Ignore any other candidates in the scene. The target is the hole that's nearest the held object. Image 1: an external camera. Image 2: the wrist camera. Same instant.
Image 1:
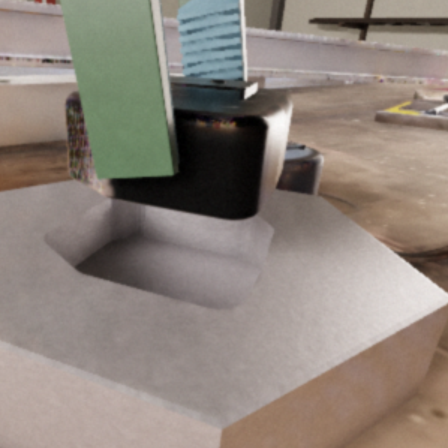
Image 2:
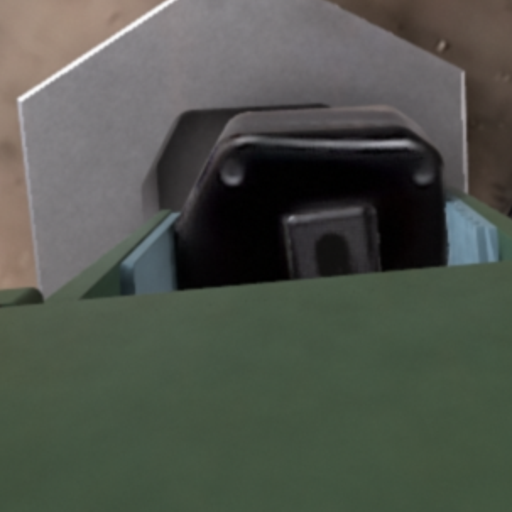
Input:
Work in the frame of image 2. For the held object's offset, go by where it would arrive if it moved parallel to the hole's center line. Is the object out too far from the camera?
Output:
No

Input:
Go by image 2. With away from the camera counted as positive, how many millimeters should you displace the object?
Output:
5.3 mm

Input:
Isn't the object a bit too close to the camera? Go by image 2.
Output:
Yes

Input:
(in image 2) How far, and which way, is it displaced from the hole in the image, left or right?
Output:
19.1 mm right

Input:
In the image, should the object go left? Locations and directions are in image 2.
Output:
Yes

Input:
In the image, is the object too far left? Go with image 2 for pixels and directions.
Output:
No
